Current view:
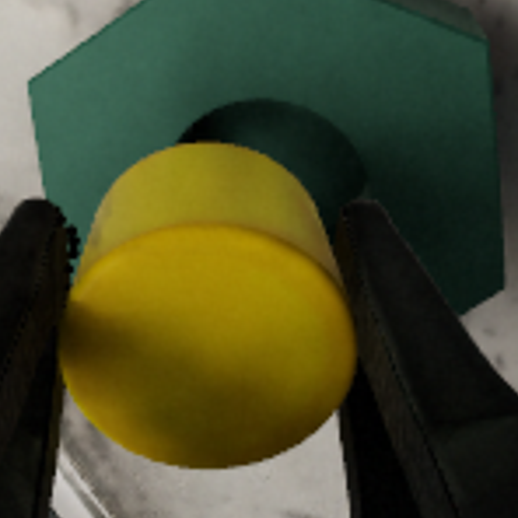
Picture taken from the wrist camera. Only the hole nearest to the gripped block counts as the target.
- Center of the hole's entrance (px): (264, 196)
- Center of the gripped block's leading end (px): (207, 246)
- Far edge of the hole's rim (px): (229, 279)
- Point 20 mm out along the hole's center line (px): (245, 250)
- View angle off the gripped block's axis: 23°
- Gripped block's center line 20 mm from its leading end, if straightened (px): (174, 316)
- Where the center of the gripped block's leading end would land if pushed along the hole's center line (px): (231, 193)
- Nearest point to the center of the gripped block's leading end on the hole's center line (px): (244, 251)
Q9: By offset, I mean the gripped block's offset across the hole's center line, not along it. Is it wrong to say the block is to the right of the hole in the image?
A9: Yes
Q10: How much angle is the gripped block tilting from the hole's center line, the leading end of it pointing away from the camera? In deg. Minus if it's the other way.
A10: 5
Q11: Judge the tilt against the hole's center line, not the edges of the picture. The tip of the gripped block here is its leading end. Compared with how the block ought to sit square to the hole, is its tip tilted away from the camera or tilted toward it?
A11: Away from the camera
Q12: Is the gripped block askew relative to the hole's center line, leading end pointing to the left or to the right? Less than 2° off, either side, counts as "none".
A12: Left
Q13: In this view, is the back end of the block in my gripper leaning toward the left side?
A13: No
